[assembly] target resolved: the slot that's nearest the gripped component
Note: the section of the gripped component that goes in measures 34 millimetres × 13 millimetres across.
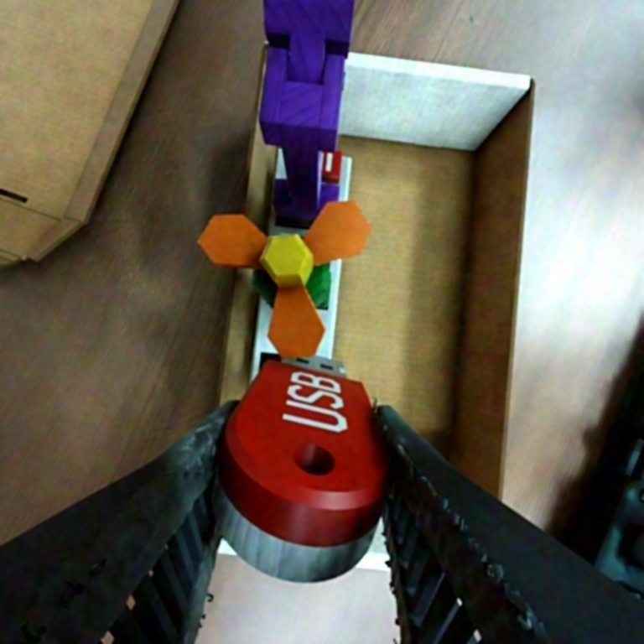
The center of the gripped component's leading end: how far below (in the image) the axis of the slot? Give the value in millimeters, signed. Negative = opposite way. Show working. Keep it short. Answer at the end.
Leading end at (312, 364), slot at (290, 371)
Gap along the axis ≈ 23.9 mm
Pushed straight in, it lands at (312, 360)
Its miss has a component of 10.8 px toward the top of the picture
Scale that way ≈ 1.47 px/mm
Offset = 10.8 / 1.47 = 7.3 mm
Final answer: -7.3
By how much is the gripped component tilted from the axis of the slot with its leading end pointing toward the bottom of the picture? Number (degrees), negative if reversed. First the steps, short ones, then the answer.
Leading end at (312, 364)
50 mm back along its center line: (309, 404)
If it were straight, that would be at (310, 377)
The difference has a component of 26.8 px toward the bottom of the picture
At about 2.47 px/mm, that's 26.8 / 2.47 = 10.9 mm
Its rear end leans asin(10.9 / 50) = 13° that way, so its leading end points toward the top of the picture
Final answer: -13
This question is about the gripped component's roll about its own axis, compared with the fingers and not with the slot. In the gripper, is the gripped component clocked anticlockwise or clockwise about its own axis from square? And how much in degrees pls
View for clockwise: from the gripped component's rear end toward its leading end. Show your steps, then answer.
Across its leading end, its midline runs from (284, 357) to (339, 370)
Square in the fingers, that would run from (284, 363) to (340, 365)
So it's rolled about 12° clockwise
Final answer: clockwise, 12°
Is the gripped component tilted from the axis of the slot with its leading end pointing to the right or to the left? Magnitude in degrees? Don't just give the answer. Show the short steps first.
Leading end at (312, 364)
50 mm back along its center line: (309, 404)
If it were straight, that would be at (310, 377)
The difference has a component of 1.2 px to the left
At about 2.44 px/mm, that's 1.2 / 2.44 = 0.5 mm
Its rear end leans asin(0.5 / 50) = 1° that way, so its leading end points to the right
Final answer: right, 1°
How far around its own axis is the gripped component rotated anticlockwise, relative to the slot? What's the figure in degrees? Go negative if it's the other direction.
-9
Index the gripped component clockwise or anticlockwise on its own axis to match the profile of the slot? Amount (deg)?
anticlockwise, 9°
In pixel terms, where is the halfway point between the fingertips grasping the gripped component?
(309, 417)
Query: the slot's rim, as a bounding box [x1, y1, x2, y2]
[260, 354, 320, 387]
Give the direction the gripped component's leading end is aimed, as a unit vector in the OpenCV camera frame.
[-0.01, -0.17, 0.98]
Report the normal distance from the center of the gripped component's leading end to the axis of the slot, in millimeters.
17.1 mm
